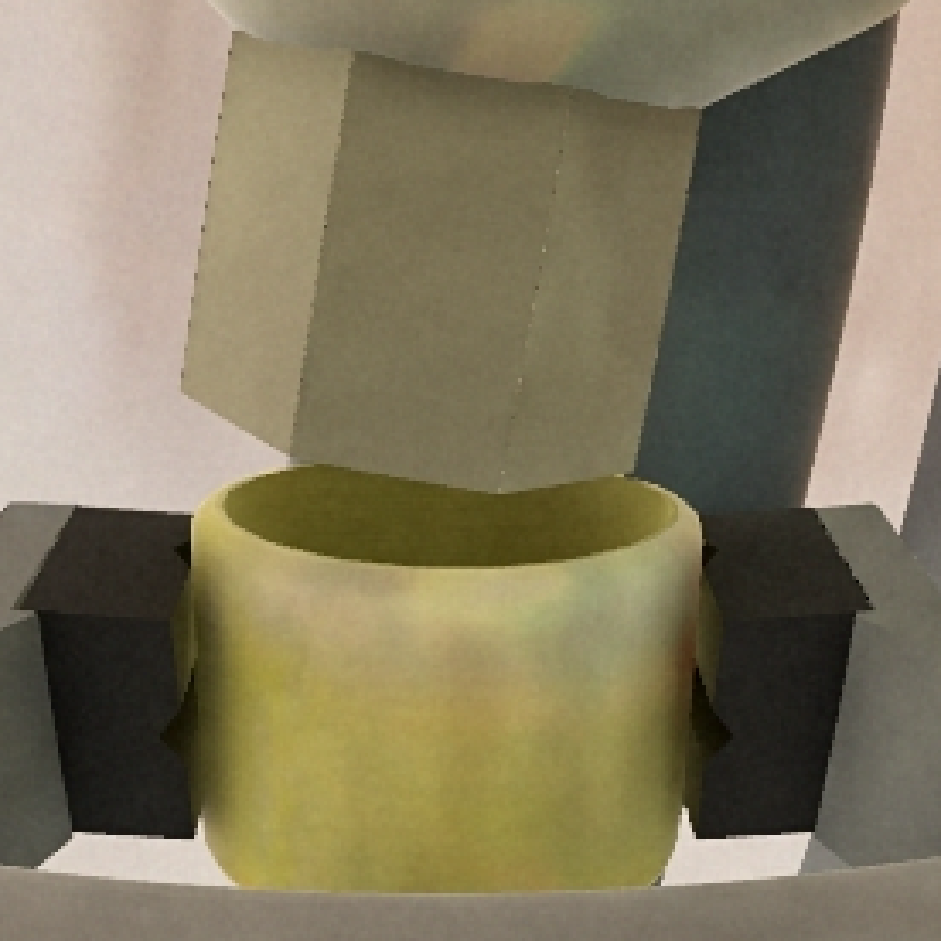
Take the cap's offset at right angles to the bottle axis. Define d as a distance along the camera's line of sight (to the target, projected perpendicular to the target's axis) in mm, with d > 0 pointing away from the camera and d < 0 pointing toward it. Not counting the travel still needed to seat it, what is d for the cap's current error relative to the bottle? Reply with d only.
5.6
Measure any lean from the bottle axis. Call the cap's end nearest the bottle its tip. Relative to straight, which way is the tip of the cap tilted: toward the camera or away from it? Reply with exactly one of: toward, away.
away
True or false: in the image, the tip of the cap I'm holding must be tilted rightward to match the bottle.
True
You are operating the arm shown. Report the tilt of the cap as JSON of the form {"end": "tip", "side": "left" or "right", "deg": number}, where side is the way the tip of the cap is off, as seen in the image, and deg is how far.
{"end": "tip", "side": "left", "deg": 9}
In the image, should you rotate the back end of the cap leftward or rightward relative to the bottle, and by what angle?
Leftward, 9°
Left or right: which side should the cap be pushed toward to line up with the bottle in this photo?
left
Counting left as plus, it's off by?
-3.2 mm
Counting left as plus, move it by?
3.2 mm
